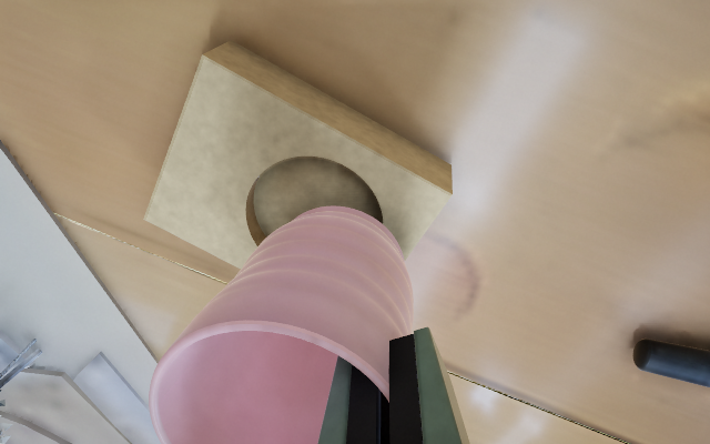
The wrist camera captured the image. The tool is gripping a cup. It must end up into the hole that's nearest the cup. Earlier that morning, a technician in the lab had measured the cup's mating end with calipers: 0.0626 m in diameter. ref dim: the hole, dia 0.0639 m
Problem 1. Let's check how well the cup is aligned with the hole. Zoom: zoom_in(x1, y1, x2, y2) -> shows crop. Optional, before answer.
zoom_in(120, 34, 530, 444)
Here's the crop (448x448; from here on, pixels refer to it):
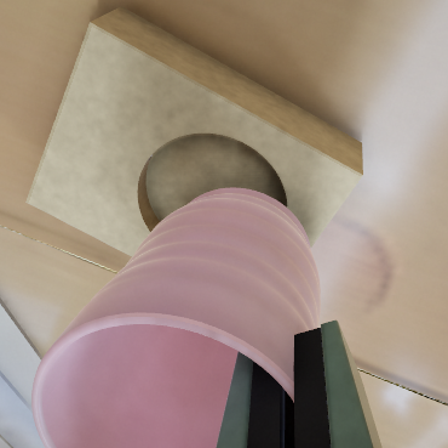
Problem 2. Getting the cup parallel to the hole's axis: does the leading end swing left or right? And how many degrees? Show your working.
Leading end at x=240, y=251
50 mm back along its center line: x=212, y=325
If it were straight, that would be at x=215, y=330
The difference has a component of 5.0 px left
At about 2.92 px/mm, that's 5.0 / 2.92 = 1.7 mm
Its tail end leans asin(1.7 / 50) = 2° that way, so its leading end points right
Answer: 2° left
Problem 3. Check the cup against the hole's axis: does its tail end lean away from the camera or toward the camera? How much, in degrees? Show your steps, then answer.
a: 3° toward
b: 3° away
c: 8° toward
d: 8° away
If it were straight, the cup would be seen about 35° from end-on
It's seen about 32° from end-on
Its tail end leans 35 - 32 = 3° toward the camera, so its leading end points away from the camera
Answer: a
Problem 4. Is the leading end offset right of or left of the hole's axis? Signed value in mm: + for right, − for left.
+18.2
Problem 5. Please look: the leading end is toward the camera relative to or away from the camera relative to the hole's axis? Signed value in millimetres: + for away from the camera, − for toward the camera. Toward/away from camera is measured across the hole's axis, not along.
+11.8
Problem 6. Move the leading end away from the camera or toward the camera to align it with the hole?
toward
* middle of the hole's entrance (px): x=211, y=205
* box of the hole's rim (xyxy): [137, 133, 287, 268]
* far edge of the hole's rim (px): x=190, y=263
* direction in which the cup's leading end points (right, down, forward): [0.17, -0.43, 0.89]
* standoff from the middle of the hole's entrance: 6.8 mm
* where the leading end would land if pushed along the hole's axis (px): x=243, y=242
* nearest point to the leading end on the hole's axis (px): x=207, y=213
